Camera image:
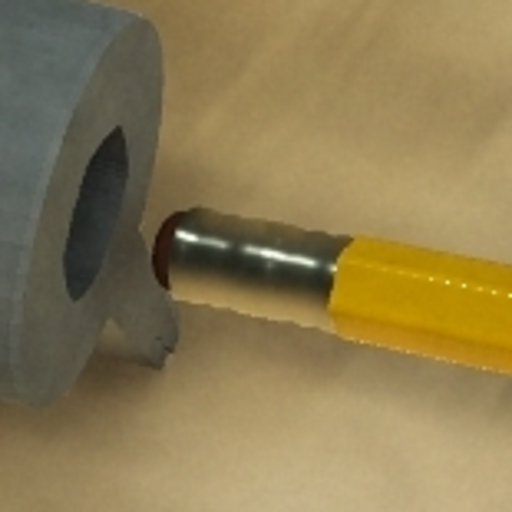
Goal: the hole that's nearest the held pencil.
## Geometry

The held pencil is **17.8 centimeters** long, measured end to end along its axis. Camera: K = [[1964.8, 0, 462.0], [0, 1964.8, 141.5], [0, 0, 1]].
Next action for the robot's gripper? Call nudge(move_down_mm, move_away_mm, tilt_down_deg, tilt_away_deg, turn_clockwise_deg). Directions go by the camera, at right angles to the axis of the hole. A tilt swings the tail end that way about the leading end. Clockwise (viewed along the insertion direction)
nudge(-1.3, -7.7, 2, 13, 0)
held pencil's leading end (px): (167, 248)
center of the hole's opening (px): (97, 211)
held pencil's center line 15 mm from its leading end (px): (349, 286)
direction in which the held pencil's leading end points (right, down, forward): [-0.94, -0.17, 0.29]
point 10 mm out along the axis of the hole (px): (229, 245)
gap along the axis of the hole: 4 mm
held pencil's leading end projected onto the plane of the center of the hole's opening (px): (116, 235)
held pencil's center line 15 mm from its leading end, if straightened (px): (356, 297)
